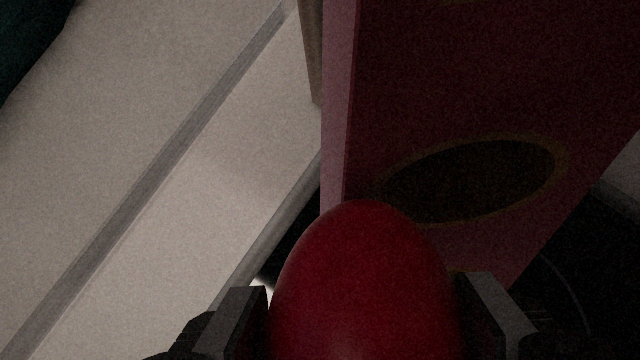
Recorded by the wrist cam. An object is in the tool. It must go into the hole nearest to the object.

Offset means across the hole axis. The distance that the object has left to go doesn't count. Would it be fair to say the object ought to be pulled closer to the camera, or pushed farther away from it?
pushed
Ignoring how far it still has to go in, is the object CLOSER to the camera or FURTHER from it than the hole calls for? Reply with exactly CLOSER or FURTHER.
CLOSER
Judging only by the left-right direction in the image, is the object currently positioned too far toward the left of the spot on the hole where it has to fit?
Yes
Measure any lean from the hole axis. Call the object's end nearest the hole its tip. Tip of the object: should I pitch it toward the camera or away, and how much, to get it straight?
Toward, 2°
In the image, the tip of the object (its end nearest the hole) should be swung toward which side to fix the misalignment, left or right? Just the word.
left
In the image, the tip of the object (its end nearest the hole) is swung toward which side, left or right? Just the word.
right
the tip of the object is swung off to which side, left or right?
right
